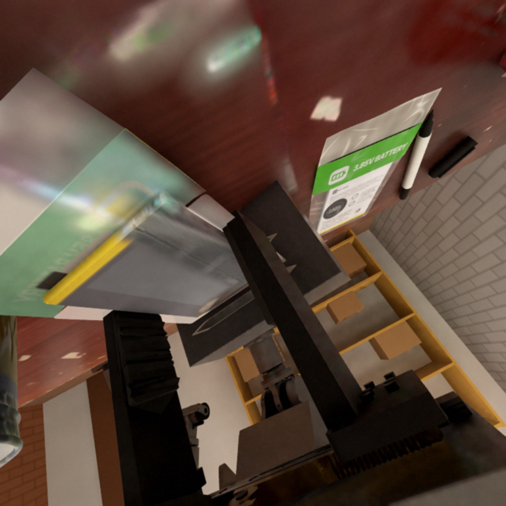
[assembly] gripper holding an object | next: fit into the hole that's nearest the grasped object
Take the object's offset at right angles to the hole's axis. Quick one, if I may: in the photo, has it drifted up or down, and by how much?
Up, 5.9 mm

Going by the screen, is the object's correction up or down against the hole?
The correction is down on the screen.

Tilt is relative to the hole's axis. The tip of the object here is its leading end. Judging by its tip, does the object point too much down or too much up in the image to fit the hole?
down

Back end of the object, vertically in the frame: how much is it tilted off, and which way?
5°, up

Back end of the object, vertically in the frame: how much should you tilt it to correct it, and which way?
5°, down
